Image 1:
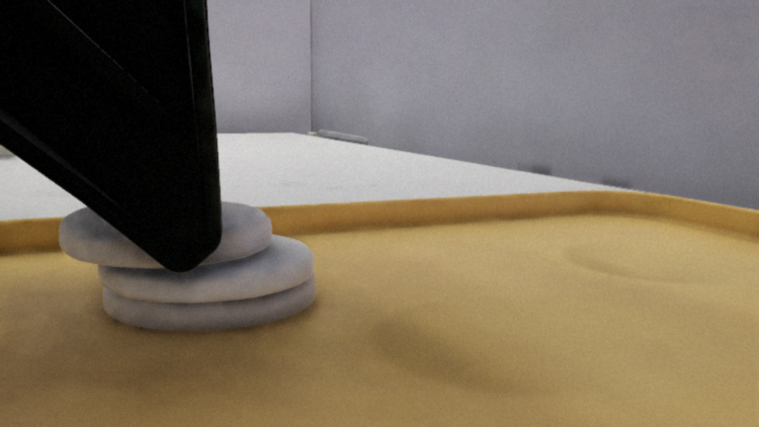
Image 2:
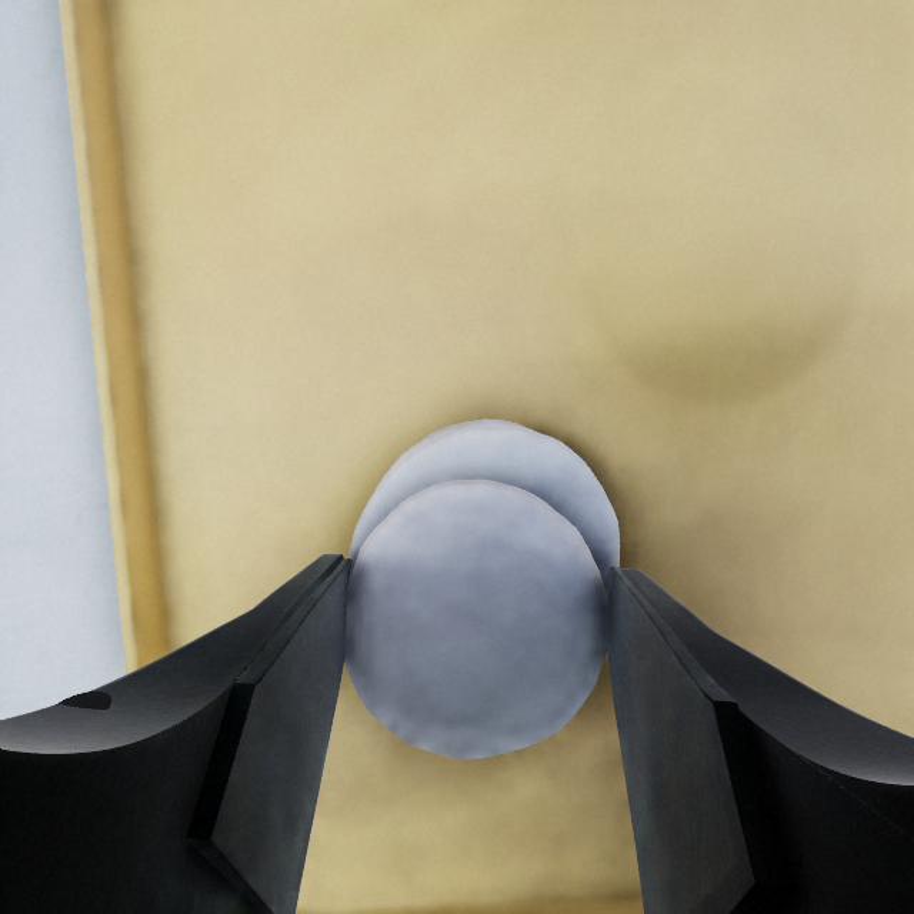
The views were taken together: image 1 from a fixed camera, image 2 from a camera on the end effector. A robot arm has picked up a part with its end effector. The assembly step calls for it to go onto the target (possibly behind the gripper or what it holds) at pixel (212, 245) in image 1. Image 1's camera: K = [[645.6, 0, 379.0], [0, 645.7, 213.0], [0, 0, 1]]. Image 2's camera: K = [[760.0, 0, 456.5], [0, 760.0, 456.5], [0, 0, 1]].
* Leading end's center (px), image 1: (170, 241)
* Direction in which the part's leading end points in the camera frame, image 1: [-0.05, 0.98, 0.19]
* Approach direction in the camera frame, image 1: [-0.02, 0.98, 0.18]
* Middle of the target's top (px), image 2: (484, 558)
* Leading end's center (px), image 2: (473, 614)
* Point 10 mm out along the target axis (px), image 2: (486, 568)
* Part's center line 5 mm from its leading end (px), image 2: (474, 620)
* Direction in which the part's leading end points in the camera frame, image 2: [-0.01, -0.03, 1.00]
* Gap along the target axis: 1.4 mm
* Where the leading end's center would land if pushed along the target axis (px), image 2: (473, 612)
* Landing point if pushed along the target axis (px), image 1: (170, 246)
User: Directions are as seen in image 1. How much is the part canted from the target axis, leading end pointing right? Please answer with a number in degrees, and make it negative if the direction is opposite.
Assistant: -1.5
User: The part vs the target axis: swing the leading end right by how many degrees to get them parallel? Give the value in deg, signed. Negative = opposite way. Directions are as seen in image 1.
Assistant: 1.5
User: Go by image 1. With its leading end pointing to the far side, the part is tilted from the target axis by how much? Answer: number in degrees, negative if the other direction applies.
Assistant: 1.5
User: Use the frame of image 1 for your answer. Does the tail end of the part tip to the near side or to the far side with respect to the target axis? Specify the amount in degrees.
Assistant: Near side, 1.5°
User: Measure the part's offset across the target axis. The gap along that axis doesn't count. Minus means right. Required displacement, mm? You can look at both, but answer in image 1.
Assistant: -11.2 mm
